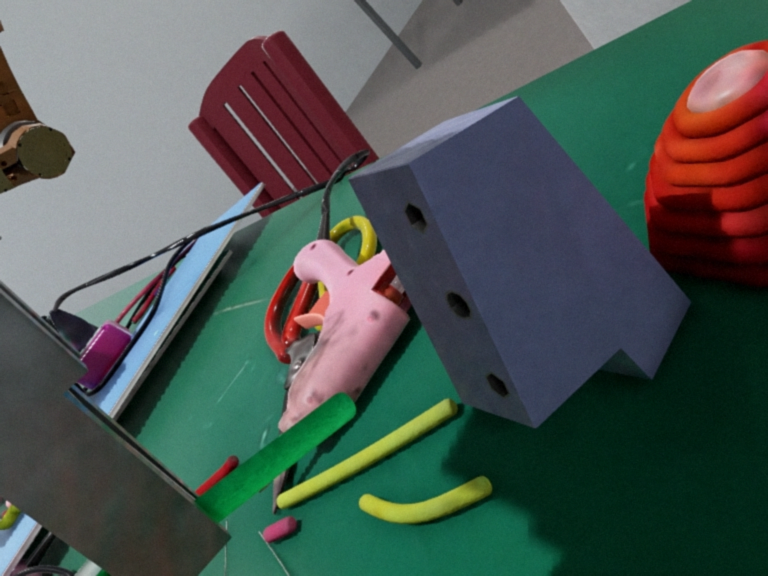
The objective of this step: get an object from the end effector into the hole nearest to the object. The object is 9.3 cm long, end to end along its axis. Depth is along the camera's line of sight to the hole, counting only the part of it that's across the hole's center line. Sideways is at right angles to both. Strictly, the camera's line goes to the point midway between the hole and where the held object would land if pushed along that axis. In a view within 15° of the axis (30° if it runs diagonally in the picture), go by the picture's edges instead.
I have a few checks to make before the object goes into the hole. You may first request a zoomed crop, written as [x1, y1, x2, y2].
[170, 190, 550, 570]
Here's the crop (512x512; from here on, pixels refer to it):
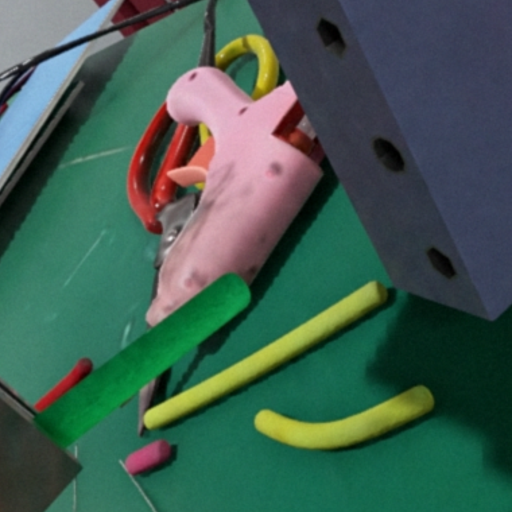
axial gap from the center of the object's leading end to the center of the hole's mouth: 34.5 mm
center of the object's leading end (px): (243, 283)
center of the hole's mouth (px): (388, 155)
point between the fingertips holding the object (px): (19, 485)
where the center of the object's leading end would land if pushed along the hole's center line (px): (394, 165)
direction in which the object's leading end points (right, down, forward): [0.75, -0.53, 0.41]
